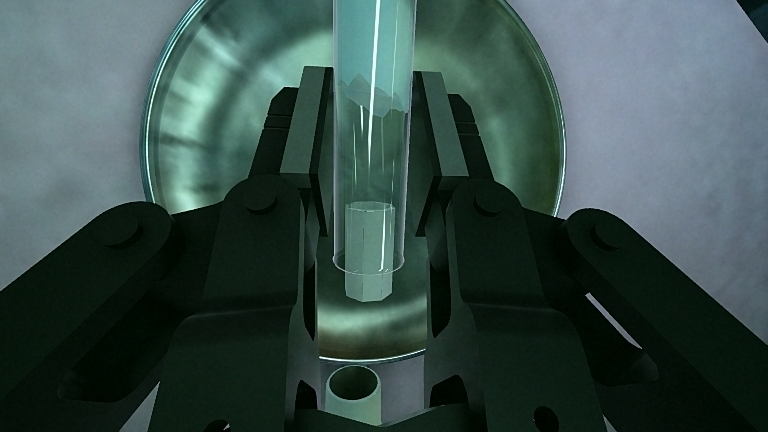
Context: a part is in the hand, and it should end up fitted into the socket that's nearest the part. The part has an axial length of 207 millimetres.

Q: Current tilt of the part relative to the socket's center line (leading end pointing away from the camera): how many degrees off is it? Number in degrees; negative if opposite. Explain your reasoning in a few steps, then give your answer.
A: Leading end at (368, 289)
50 mm back along its center line: (372, 117)
If it were straight, that would be at (372, 119)
The difference has a component of 1.8 px closer to the camera
At about 0.53 px/mm, that's 1.8 / 0.53 = 3.4 mm
Its tail end leans asin(3.4 / 50) = 4° that way, so its leading end points farther from the camera
Final answer: +4
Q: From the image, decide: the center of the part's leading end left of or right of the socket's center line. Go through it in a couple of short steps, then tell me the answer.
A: Leading end at (368, 289), socket at (353, 381)
Gap along the axis ≈ 33.8 mm
Pushed straight in, it lands at (365, 388)
Its miss has a component of 12.0 px right
Scale that way ≈ 3.06 px/mm
Offset = 12.0 / 3.06 = 3.9 mm
Final answer: right
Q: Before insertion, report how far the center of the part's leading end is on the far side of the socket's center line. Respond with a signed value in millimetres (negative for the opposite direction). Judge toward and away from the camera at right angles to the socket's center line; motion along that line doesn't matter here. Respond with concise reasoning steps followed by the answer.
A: Leading end at (368, 289), socket at (353, 381)
Gap along the axis ≈ 33.8 mm
Pushed straight in, it lands at (365, 388)
Its miss has a component of 6.9 px closer to the camera
Scale that way ≈ 2.19 px/mm
Offset = 6.9 / 2.19 = 3.2 mm
Final answer: -3.2
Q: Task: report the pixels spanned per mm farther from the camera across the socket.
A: 2.1
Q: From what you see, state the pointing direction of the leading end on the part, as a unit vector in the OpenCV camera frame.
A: [-0.03, 0.97, 0.24]
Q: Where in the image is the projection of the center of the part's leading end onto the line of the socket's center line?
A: (355, 285)
